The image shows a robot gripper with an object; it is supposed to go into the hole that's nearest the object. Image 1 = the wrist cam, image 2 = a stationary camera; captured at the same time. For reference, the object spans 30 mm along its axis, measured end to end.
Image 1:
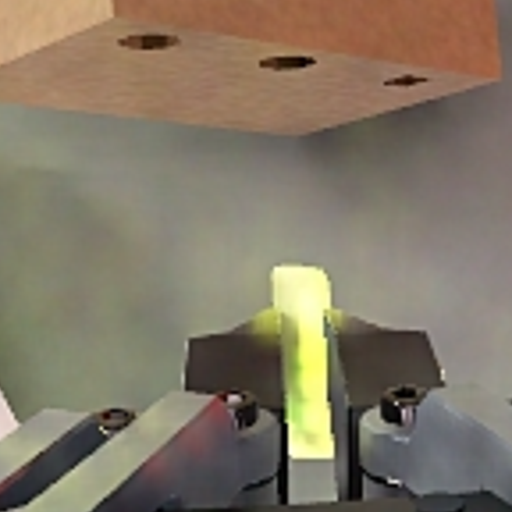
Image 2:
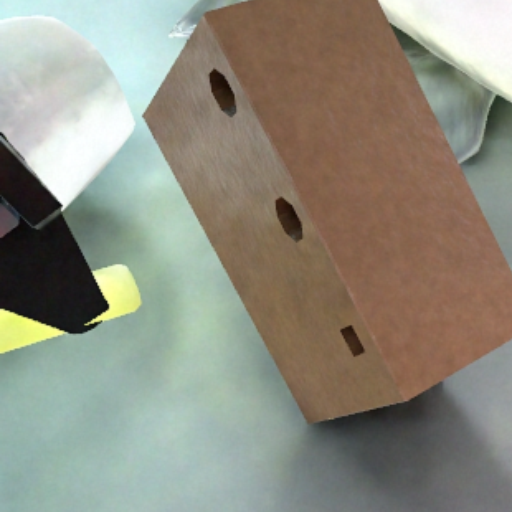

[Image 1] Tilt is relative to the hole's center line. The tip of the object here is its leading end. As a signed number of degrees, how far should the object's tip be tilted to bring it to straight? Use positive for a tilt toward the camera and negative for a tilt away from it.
+8°
